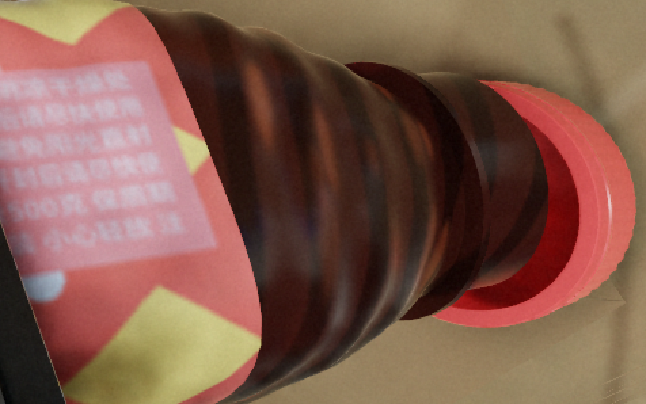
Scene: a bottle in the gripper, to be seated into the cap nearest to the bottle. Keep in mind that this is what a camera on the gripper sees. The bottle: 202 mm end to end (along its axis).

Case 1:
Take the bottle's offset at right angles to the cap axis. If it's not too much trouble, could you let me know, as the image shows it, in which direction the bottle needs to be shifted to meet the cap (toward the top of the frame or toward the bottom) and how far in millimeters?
Toward the bottom of the frame, 4.0 mm
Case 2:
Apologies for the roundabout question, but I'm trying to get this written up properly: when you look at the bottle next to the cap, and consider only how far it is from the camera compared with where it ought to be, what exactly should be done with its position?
Move it farther from the camera
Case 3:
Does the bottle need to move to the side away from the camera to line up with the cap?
Yes
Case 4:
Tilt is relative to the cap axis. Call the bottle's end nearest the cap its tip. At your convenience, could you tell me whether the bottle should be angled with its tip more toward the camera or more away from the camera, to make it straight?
Away
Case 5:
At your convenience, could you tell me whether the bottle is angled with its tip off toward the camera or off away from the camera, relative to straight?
Toward
